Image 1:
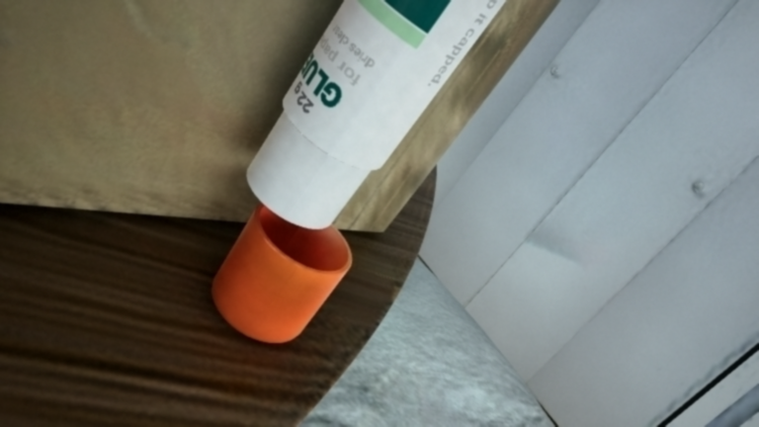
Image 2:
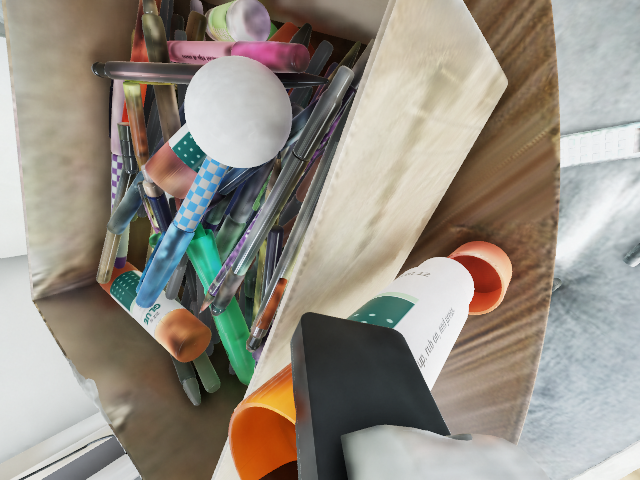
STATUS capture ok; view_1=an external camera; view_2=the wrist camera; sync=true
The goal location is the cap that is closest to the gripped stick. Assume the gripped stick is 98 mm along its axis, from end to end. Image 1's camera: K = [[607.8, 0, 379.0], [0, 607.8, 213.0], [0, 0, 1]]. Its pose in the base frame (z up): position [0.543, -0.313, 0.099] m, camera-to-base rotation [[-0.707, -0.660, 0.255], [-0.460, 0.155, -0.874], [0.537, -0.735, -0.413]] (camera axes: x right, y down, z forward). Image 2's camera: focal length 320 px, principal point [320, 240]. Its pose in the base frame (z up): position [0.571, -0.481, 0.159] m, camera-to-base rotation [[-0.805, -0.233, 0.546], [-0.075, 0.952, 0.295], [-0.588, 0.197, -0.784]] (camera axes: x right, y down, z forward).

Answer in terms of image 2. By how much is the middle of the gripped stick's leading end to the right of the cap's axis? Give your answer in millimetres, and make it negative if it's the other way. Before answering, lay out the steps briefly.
Leading end at [442, 285], cap at [468, 284]
Gap along the axis ≈ 6.1 mm
Pushed straight in, it lands at [446, 280]
Its miss has a component of 21.7 px to the left
Scale that way ≈ 2.61 px/mm
Offset = 21.7 / 2.61 = 8.3 mm
Answer: -8.3
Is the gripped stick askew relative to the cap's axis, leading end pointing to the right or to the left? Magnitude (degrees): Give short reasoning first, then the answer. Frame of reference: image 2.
Leading end at [442, 285]
50 mm back along its center line: [396, 340]
If it were straight, that would be at [391, 339]
The difference has a component of 5.0 px to the right
At about 3.54 px/mm, that's 5.0 / 3.54 = 1.4 mm
Its rear end leans asin(1.4 / 50) = 2° that way, so its leading end points to the left
Answer: 2° left
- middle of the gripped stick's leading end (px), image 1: [291, 194]
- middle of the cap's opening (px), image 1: [305, 235]
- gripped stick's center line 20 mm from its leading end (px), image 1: [336, 128]
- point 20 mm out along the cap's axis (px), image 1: [348, 171]
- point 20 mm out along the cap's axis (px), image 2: [455, 301]
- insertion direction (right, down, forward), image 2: [0.59, -0.20, 0.78]
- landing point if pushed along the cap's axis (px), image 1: [279, 213]
